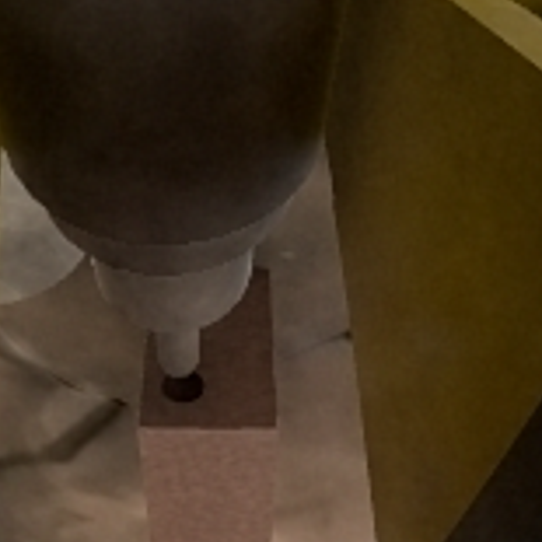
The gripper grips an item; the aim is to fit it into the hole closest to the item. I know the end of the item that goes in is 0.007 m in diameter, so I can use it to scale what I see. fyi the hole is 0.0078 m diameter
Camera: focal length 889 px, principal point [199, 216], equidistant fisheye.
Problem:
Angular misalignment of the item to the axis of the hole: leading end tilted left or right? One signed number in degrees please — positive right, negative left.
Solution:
0

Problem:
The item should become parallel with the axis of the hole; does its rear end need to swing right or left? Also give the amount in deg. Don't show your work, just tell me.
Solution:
0°

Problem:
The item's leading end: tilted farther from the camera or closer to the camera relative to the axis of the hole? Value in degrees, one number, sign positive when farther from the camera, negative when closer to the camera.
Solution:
+20

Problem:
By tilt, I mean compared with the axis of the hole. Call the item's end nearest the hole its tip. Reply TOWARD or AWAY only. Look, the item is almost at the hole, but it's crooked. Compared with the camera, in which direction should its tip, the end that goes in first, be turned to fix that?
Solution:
TOWARD

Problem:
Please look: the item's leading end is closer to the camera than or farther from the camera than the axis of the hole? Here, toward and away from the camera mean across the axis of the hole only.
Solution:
farther

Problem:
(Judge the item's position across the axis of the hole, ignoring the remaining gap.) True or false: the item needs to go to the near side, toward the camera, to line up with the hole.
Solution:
True

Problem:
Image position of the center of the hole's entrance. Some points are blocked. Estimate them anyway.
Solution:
[183, 386]

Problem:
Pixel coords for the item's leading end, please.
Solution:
[178, 359]

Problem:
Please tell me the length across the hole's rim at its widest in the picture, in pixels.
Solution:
44 px

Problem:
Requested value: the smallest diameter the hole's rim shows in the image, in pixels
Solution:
33 px

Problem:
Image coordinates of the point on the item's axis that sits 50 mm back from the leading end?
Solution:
[169, 191]

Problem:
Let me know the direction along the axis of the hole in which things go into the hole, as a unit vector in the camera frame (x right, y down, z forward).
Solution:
[0.02, 0.80, 0.60]

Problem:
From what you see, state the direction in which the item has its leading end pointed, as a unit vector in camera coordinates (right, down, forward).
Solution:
[0.00, 0.55, 0.84]

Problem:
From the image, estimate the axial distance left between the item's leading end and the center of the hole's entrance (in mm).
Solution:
5.2 mm

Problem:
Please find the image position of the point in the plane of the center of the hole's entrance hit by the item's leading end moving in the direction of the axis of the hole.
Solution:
[179, 380]
